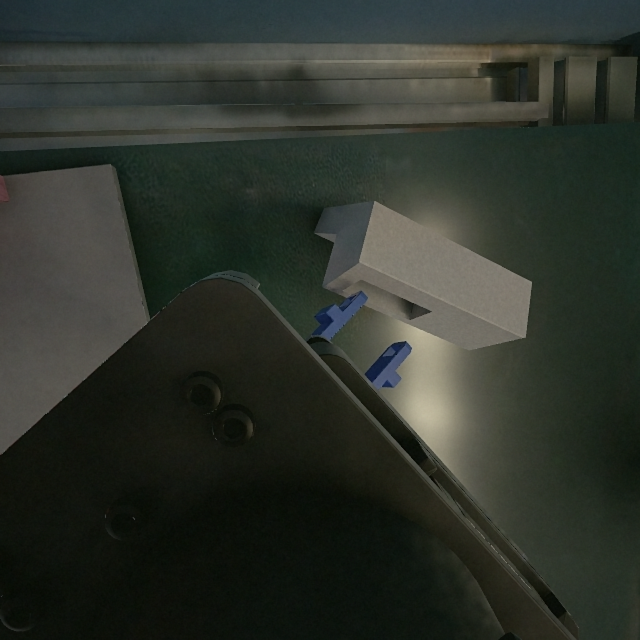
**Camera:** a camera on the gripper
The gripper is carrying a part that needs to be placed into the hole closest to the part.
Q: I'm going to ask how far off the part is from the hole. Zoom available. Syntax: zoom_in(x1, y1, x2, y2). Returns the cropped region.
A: zoom_in(320, 240, 480, 400)
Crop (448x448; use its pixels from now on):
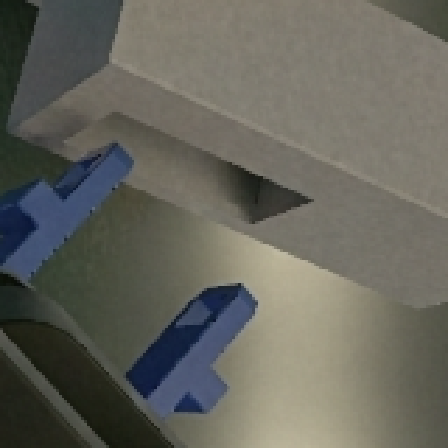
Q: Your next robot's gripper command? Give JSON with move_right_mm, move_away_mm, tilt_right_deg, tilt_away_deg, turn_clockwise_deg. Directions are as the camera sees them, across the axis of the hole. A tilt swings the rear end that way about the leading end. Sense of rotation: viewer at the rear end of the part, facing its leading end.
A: {"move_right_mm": 0.2, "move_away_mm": 0.0, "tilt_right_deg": 27, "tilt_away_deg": 7, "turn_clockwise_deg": 0}
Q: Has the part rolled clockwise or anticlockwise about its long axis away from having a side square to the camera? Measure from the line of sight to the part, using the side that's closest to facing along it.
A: Clockwise
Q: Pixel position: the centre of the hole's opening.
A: (187, 171)
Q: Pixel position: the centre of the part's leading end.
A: (173, 226)
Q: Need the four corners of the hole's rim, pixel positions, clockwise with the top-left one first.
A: (62, 142), (114, 110), (315, 200), (251, 224)
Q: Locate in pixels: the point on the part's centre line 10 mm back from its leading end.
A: (127, 275)
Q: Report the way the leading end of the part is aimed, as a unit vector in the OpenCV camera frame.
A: [0.66, -0.67, 0.33]
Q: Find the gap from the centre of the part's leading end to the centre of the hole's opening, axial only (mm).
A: 8.5
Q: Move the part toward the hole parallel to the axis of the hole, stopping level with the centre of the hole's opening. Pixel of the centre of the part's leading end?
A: (185, 170)
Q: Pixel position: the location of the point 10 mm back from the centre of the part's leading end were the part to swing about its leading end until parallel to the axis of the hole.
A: (157, 293)
